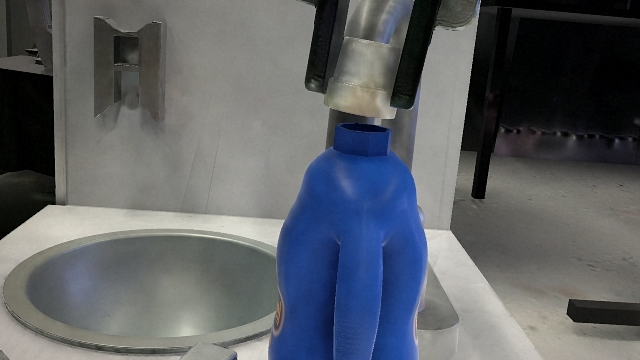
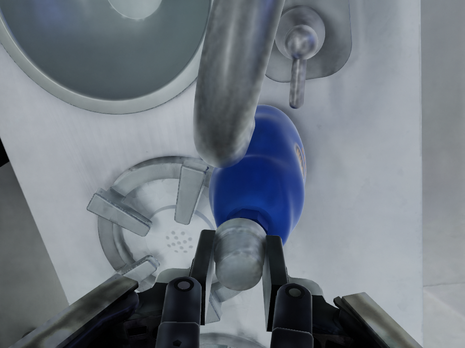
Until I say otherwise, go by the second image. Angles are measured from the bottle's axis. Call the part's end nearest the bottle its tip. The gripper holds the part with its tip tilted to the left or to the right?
The tip is tilted to the left.
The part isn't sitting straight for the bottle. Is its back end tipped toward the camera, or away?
Toward
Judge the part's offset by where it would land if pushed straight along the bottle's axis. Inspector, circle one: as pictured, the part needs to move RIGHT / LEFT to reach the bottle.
Right
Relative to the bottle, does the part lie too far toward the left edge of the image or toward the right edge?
It lies too far toward the left edge.
